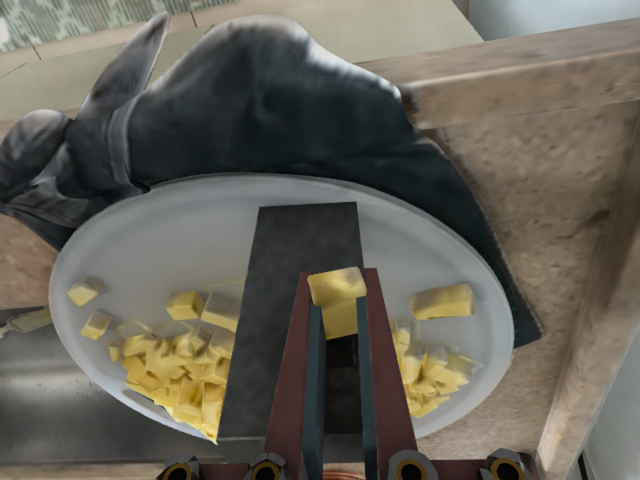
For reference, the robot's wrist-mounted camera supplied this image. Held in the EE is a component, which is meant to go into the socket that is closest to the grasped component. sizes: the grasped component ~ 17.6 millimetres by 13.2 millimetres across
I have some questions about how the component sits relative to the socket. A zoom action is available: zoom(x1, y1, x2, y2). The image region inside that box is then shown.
zoom(240, 240, 430, 430)
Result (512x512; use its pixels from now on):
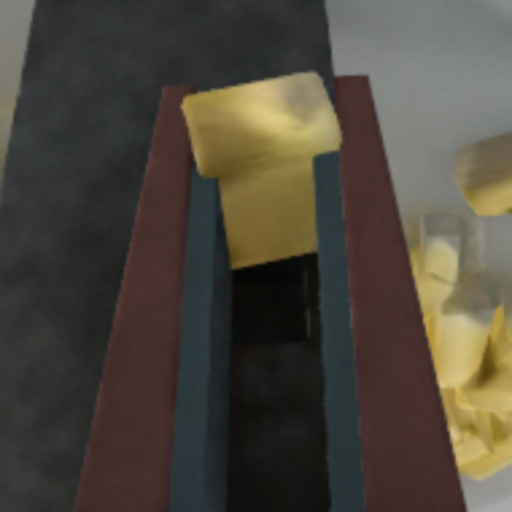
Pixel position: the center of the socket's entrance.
[222, 286]
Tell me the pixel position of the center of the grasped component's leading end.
[267, 221]
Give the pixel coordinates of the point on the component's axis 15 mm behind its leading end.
[263, 143]
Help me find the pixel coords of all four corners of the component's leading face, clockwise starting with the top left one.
[190, 196], [318, 170], [347, 248], [211, 277]
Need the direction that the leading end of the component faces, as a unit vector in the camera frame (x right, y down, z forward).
[0.06, 0.76, 0.65]
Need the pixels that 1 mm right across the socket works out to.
7.6
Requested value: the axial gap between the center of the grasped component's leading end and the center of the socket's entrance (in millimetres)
7.4 mm
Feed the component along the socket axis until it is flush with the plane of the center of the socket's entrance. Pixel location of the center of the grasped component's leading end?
[269, 256]
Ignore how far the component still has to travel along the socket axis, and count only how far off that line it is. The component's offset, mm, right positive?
6.5 mm
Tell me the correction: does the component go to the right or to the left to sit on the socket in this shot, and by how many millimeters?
To the left, 6.5 millimeters
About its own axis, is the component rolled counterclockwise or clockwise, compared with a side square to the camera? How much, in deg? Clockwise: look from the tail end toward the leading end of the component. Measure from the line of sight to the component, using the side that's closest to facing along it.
counterclockwise, 12 degrees
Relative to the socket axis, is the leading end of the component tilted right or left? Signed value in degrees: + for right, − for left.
0
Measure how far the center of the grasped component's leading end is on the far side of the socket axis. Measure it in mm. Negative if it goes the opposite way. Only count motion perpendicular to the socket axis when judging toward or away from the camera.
+4.3
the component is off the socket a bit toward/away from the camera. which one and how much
away, 4.3 mm
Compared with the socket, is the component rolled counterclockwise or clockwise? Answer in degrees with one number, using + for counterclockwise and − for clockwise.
+12
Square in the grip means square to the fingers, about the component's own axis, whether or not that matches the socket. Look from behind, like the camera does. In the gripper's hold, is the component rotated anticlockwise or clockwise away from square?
It's rotated anticlockwise by 14 degrees.
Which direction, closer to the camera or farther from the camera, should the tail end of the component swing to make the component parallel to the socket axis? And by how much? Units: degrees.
0 degrees
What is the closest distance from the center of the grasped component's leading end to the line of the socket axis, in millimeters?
7.7 mm
